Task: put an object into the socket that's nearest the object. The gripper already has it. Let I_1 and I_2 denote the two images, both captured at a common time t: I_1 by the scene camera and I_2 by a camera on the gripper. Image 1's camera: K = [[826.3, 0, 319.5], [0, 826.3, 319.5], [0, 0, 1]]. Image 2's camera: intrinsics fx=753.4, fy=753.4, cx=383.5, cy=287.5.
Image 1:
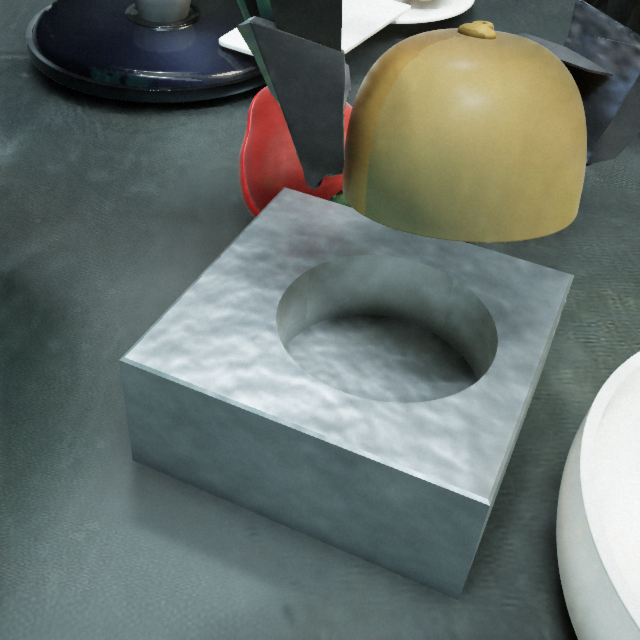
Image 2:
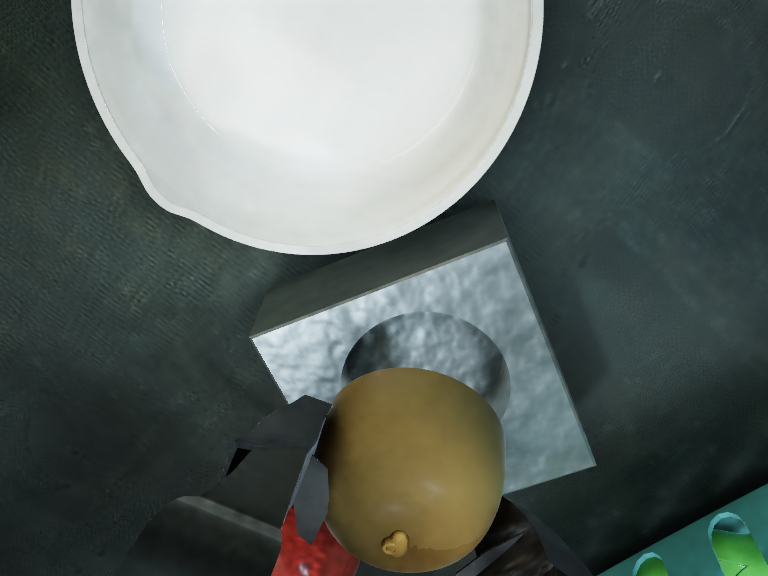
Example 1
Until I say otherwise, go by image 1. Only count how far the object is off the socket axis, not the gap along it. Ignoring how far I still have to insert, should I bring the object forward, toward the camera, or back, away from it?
I should bring it back.

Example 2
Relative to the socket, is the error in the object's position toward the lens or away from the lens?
Toward the lens

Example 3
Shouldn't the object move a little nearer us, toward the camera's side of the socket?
No

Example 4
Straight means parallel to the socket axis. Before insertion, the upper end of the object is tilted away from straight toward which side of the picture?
Left

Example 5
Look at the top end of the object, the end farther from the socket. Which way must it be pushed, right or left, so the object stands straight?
Right

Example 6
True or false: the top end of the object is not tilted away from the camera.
False

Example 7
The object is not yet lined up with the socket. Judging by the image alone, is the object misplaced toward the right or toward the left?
Toward the right

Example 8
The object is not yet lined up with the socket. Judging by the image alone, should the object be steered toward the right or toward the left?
Toward the left

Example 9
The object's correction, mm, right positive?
-10 mm
